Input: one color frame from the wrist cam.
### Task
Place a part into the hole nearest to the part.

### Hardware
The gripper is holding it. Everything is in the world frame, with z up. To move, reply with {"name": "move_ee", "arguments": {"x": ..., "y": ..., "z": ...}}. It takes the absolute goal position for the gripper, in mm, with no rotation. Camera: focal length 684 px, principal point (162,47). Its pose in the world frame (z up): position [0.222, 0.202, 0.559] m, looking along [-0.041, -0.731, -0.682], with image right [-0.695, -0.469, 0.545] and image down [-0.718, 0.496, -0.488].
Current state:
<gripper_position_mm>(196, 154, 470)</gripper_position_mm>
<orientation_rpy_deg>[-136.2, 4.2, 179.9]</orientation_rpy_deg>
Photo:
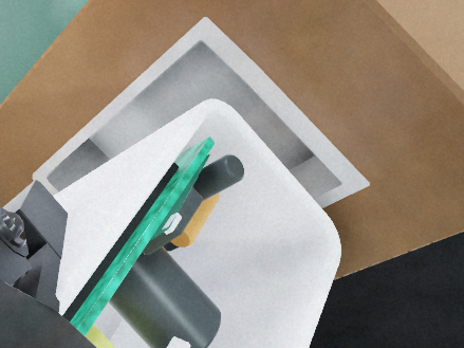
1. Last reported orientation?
[-136.2, 4.2, 179.9]
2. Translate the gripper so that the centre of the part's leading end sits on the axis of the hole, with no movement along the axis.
{"name": "move_ee", "arguments": {"x": 199, "y": 154, "z": 469}}
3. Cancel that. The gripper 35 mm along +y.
{"name": "move_ee", "arguments": {"x": 196, "y": 189, "z": 470}}
